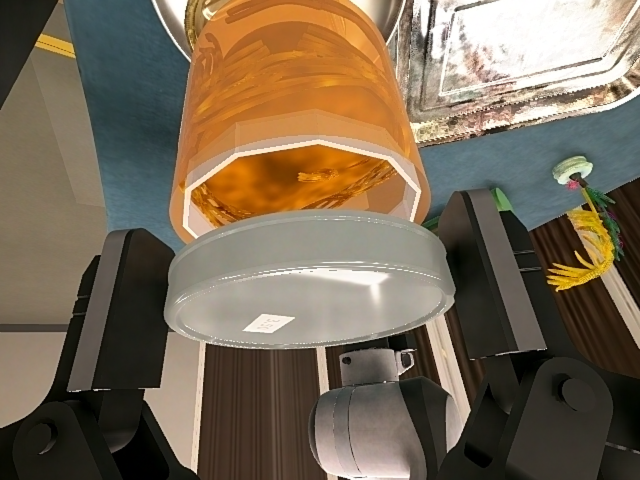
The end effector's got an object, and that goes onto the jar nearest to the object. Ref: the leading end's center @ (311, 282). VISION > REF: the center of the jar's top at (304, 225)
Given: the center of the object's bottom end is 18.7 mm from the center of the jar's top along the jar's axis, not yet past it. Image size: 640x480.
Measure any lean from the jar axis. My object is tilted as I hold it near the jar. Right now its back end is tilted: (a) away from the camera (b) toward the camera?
b

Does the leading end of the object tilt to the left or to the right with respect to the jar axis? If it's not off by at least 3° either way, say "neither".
neither

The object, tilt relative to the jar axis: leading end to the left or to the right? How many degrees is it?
right, 1°

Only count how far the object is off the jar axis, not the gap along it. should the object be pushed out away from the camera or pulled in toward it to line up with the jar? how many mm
pulled in toward the camera, 5.7 mm

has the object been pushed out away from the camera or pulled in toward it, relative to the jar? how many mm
pushed out away from the camera, 5.7 mm
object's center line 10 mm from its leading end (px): (313, 312)
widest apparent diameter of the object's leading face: 276 px
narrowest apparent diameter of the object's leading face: 110 px
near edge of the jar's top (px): (296, 141)
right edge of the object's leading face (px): (438, 273)
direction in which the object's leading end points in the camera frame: [-0.08, -0.87, 0.49]
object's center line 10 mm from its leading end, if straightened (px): (313, 313)
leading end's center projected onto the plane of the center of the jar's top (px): (306, 233)
